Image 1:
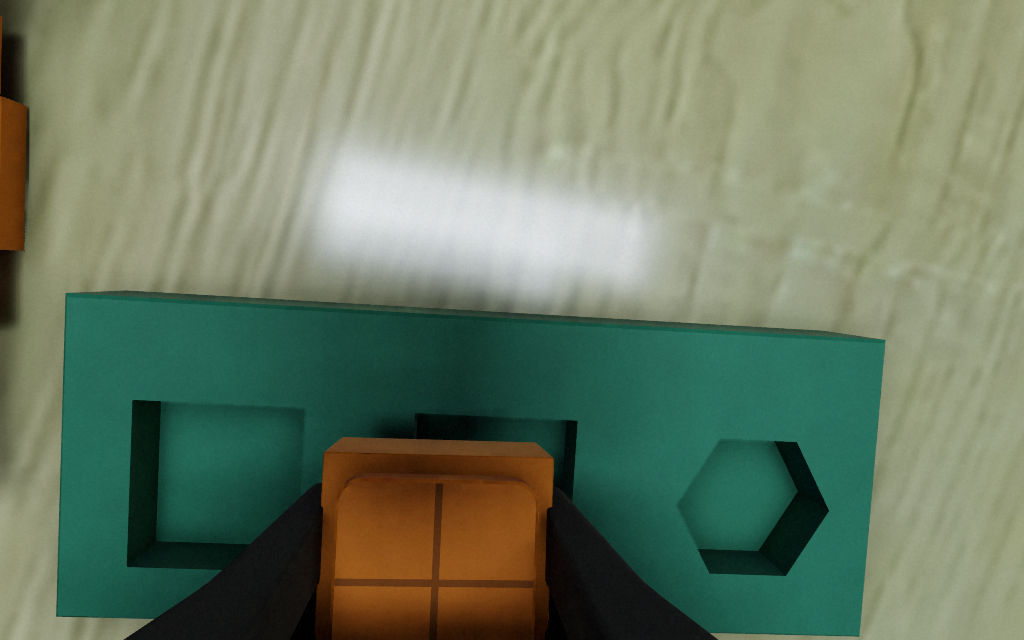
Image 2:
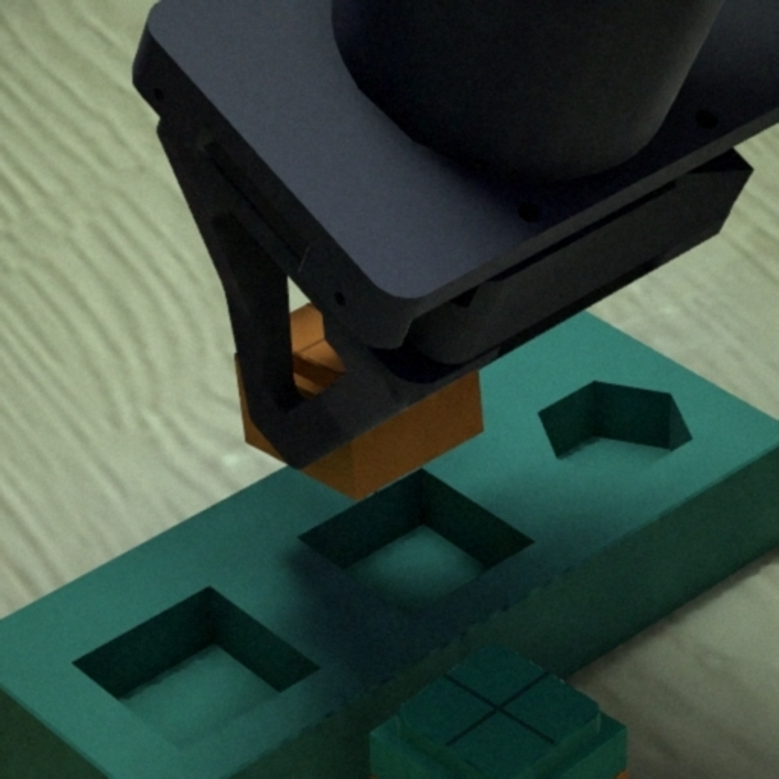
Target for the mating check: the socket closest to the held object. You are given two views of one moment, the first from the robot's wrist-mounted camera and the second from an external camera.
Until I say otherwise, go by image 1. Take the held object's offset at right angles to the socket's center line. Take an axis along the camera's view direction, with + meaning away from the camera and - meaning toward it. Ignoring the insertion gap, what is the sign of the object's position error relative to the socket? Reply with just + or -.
-

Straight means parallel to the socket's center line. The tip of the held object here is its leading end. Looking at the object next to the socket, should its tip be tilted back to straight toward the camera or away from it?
Its tip should be tilted back toward the camera.

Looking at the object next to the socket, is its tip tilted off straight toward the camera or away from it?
Its tip is tilted off away from the camera.

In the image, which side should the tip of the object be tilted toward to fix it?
Right

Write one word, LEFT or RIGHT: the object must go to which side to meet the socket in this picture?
RIGHT
